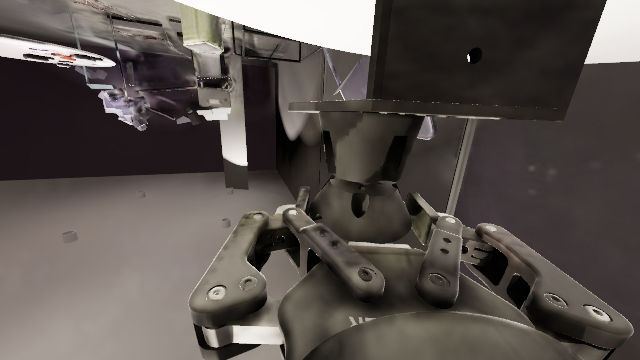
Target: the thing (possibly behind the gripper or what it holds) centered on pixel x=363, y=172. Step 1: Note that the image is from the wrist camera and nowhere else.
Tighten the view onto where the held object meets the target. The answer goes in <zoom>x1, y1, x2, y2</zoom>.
<zoom>300, 120, 440, 260</zoom>
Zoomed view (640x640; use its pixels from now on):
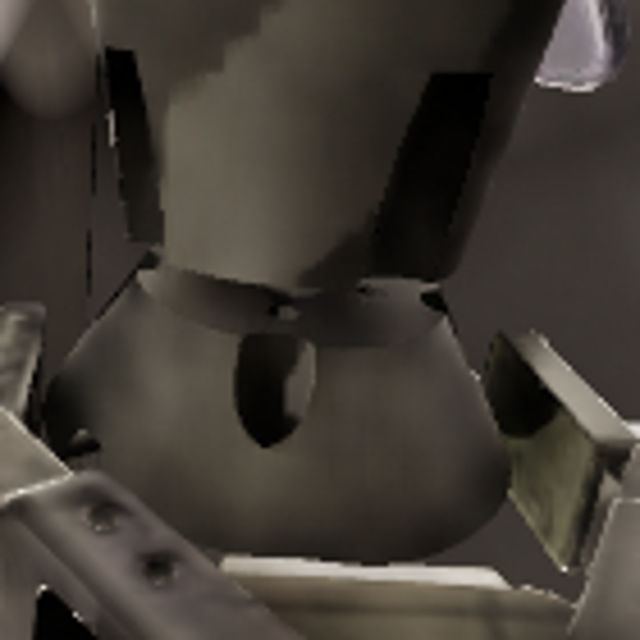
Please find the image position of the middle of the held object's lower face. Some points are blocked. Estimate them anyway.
x=287, y=280
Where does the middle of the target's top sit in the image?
x=288, y=241
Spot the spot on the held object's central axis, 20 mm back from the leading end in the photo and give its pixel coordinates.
x=272, y=393
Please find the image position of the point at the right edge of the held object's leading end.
x=451, y=301
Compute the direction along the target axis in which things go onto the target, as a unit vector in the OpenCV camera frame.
[0.04, -0.96, -0.29]
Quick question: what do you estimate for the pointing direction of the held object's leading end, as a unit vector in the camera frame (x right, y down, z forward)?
[0.05, -0.92, -0.38]
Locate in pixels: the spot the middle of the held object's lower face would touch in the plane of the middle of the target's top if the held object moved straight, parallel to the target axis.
x=293, y=231
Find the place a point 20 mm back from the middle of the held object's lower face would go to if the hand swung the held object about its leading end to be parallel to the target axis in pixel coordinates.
x=275, y=398
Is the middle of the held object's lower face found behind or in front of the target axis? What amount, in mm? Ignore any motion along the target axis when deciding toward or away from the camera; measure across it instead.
Hard to tell from this view: probably between 4 mm behind and 16 mm behind. A closer look or another angle would help.
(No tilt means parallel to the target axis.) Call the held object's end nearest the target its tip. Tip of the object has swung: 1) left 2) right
2
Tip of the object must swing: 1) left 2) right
1
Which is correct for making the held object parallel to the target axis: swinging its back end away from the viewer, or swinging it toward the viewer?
Toward
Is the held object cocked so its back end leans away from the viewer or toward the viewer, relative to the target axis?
Away
